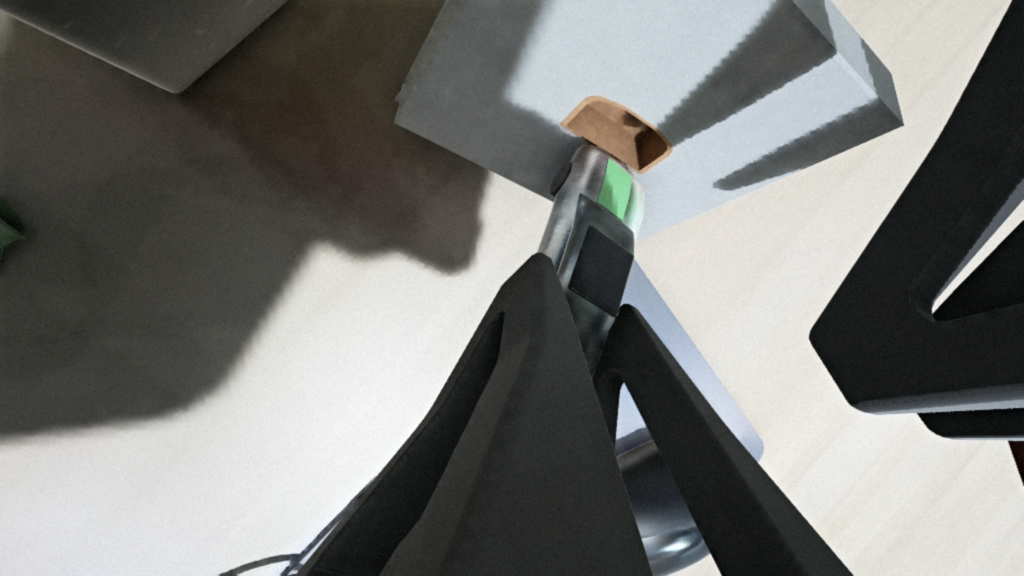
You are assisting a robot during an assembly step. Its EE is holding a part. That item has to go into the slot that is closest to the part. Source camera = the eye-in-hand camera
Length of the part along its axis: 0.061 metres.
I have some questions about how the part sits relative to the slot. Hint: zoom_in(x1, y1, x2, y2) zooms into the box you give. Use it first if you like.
zoom_in(480, 40, 760, 320)
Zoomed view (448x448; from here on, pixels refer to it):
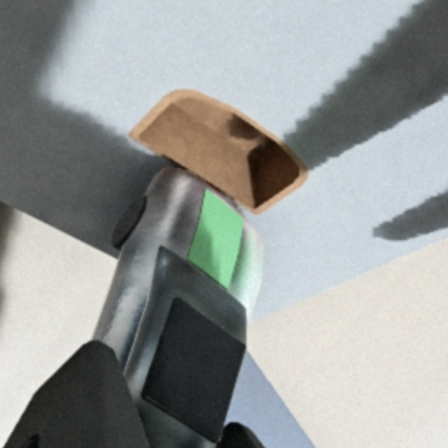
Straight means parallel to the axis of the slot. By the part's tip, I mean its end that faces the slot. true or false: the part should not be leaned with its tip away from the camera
true
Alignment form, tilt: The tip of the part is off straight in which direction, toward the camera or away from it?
The tip is off straight by 2° away from the camera.
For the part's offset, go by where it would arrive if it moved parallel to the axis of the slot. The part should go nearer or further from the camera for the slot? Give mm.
Nearer, 8.6 mm.
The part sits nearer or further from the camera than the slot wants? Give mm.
Further, 8.6 mm.
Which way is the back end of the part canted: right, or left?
It's canted left.
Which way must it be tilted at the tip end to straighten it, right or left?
left
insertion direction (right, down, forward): [0.14, -0.92, 0.37]
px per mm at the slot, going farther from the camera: 4.7
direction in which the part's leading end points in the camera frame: [0.34, -0.87, 0.35]
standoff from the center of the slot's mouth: 1.4 mm
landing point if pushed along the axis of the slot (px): (213, 190)
